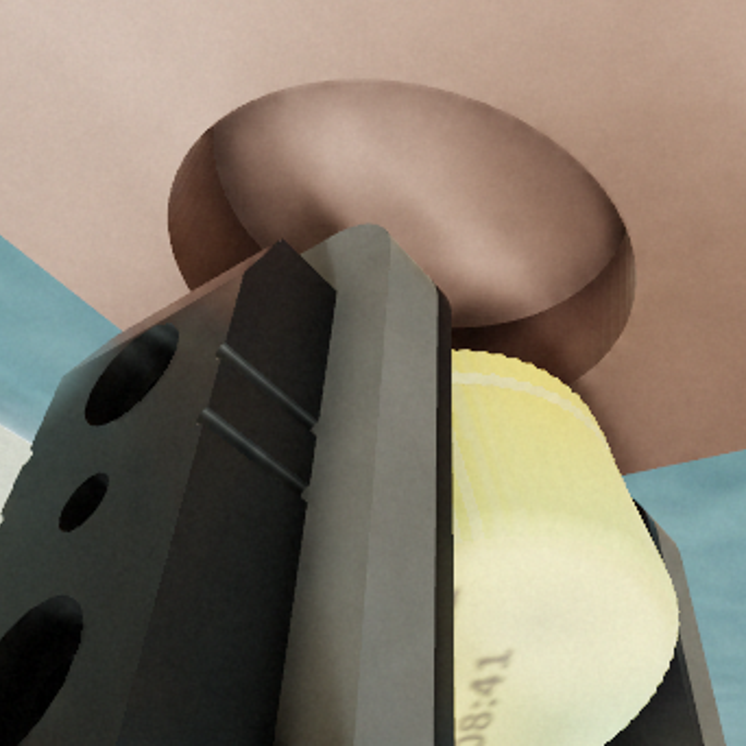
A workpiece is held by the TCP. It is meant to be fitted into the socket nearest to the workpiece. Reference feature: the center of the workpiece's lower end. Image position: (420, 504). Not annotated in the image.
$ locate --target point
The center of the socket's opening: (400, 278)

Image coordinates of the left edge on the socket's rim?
(167, 229)
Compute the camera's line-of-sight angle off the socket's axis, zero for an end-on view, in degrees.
48
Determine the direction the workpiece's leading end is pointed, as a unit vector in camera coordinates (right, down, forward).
[-0.24, -0.53, 0.82]
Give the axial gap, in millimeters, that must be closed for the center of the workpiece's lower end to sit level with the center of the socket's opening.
10 mm
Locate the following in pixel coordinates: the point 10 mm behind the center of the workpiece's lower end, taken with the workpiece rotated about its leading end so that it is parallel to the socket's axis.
(397, 630)
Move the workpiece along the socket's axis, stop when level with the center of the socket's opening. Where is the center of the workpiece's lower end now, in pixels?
(438, 404)
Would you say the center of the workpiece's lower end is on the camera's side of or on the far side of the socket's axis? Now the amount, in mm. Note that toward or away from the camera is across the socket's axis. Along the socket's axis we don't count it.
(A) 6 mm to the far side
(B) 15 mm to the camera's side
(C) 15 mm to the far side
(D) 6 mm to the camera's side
C
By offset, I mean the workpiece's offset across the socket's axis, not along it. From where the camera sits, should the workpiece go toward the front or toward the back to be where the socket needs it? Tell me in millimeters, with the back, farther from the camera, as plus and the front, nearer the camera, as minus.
-15 mm
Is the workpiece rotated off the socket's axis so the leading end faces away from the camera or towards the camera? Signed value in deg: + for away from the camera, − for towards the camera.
17
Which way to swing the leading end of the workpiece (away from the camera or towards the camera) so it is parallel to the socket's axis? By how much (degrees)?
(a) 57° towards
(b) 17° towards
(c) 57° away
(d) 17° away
b
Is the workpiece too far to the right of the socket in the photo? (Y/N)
Y
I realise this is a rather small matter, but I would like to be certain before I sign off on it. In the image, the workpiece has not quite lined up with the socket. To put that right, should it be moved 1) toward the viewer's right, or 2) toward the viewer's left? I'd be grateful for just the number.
2
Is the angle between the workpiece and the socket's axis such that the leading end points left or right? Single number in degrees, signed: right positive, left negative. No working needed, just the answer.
-17
